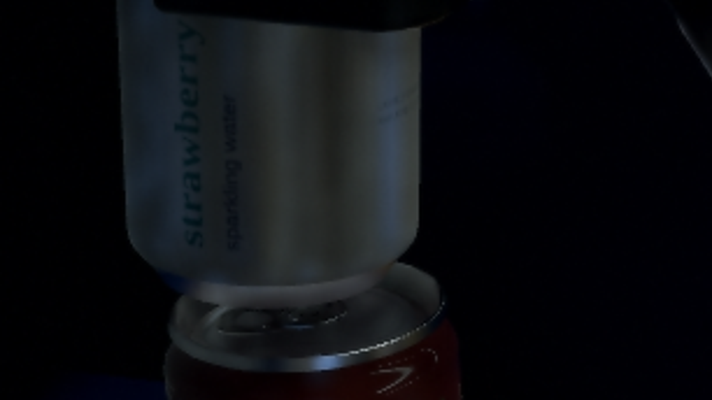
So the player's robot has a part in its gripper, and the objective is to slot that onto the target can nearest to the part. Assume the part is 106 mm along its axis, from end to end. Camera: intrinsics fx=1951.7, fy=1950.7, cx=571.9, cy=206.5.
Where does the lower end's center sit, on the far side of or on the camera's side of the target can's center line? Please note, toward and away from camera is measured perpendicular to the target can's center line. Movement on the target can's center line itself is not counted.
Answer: far side
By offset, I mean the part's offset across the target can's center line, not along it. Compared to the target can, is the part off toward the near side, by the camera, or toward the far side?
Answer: Toward the far side, 15.0 mm.
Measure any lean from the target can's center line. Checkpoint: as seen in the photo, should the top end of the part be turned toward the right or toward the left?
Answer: left
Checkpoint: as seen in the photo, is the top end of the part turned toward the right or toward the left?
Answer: right
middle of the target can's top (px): (308, 302)
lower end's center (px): (275, 266)
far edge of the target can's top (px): (303, 254)
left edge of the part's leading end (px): (155, 269)
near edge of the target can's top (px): (314, 358)
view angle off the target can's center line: 68 deg
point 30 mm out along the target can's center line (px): (296, 156)
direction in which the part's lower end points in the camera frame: [-0.04, 0.94, 0.34]
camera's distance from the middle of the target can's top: 38.3 cm
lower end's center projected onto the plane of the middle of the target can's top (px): (276, 277)
